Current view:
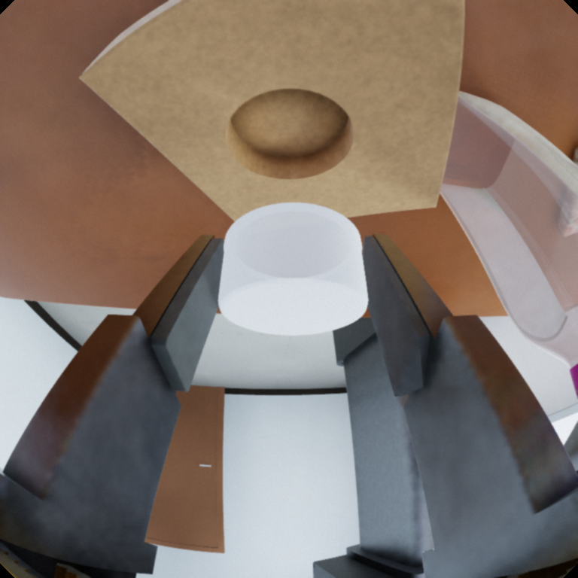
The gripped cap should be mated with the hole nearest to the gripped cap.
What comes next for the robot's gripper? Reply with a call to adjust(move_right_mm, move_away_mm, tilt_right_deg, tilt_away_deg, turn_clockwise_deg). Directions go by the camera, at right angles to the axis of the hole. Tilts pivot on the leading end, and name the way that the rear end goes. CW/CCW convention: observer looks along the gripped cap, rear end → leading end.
adjust(-0.3, -11.5, 0, 11, 0)
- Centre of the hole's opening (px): [289, 140]
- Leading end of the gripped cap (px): [292, 250]
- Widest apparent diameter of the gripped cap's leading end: 137 px
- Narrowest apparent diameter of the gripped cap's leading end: 80 px
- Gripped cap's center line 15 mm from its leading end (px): [293, 296]
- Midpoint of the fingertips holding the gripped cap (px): [293, 258]
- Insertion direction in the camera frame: [-0.01, -0.96, 0.28]
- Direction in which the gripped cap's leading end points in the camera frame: [0.00, -0.89, 0.45]
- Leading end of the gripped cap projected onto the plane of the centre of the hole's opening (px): [291, 163]
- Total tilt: 11 degrees
